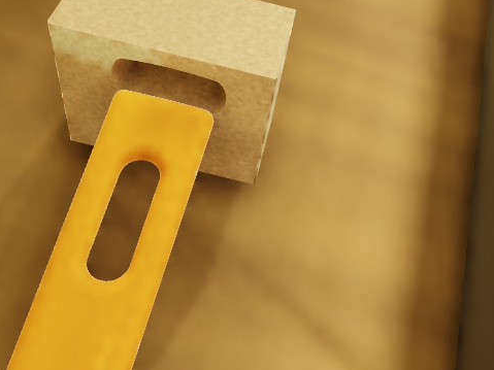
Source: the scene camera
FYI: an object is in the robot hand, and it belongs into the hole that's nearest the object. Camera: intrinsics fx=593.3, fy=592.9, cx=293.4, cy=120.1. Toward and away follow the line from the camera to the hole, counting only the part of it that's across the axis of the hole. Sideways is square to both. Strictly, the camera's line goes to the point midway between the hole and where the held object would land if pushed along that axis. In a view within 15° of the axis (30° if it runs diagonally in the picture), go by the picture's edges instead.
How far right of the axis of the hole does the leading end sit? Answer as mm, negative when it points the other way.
0.9
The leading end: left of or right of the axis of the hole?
Right
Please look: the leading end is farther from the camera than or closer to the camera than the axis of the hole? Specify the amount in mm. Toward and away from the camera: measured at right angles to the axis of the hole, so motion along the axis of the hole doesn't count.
Closer, 7.1 mm
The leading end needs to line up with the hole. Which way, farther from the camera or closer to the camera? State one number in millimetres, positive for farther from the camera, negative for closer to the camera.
7.1
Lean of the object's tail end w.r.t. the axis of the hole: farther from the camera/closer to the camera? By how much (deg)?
Farther, 11°
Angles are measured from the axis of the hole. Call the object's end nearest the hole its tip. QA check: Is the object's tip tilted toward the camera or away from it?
The tip is tilted 11° toward the camera.
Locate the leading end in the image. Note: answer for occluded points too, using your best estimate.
(166, 101)
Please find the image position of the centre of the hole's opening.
(169, 86)
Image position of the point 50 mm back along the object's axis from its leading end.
(82, 331)
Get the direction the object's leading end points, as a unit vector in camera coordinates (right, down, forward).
[0.20, -0.85, 0.48]
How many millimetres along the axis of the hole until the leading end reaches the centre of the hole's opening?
10.3 mm
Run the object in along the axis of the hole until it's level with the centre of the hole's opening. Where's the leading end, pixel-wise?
(180, 69)
